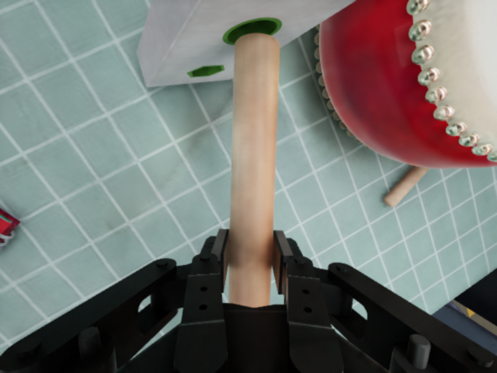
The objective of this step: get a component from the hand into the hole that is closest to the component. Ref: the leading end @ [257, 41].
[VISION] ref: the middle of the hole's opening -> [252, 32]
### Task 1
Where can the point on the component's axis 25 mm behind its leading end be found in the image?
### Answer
[255, 89]

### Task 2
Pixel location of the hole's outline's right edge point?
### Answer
[277, 26]

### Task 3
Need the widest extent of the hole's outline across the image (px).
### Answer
51

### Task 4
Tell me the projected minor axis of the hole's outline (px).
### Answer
19

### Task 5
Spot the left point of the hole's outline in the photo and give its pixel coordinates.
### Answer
[227, 39]

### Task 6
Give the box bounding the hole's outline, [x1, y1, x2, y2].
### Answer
[227, 20, 277, 43]

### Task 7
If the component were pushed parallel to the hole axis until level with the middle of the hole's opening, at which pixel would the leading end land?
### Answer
[255, 33]

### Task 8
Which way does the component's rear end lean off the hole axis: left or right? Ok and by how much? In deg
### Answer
13 deg left

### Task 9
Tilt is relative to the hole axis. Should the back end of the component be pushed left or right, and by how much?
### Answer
Right, 13°

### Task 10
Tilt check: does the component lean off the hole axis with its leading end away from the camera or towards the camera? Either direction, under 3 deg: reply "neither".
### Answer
Away

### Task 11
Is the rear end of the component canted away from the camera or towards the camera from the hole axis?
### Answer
Towards
